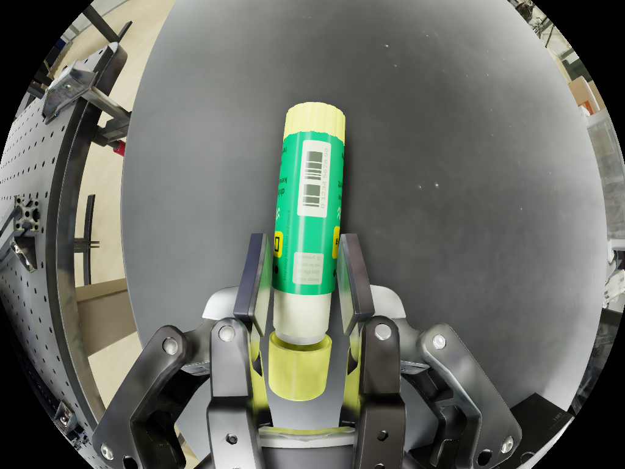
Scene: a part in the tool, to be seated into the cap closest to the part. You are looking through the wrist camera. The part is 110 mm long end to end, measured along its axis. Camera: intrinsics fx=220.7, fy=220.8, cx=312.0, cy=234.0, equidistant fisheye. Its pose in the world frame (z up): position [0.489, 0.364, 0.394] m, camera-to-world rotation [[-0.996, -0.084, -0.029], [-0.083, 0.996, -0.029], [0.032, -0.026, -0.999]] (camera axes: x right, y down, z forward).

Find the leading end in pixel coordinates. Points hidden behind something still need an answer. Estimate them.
[300, 334]

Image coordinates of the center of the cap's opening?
[300, 338]

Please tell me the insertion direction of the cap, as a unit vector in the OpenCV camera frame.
[-0.08, 1.00, -0.04]

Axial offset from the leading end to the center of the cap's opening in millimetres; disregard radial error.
1.3 mm

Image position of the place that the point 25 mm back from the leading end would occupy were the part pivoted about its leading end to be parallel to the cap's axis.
[303, 286]

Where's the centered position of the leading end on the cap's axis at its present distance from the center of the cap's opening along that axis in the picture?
[300, 336]

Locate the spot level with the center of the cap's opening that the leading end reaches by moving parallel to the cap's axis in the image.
[300, 336]

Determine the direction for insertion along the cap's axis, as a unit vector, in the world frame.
[0.00, 1.00, 0.01]

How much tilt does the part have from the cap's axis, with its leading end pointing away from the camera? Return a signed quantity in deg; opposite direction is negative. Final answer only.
2

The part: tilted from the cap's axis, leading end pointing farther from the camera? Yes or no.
Yes

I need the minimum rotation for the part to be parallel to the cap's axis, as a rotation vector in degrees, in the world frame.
[2, 0, -1]

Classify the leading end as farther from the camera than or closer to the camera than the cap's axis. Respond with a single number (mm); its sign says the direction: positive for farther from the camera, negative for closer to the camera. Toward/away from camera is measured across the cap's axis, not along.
2.5

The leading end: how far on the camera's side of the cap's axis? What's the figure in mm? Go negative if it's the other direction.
-2.5

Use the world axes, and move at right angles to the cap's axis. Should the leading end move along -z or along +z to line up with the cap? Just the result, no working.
+z

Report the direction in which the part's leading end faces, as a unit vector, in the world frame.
[-0.01, 1.00, -0.03]

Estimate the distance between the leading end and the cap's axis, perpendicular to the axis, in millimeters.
2.5
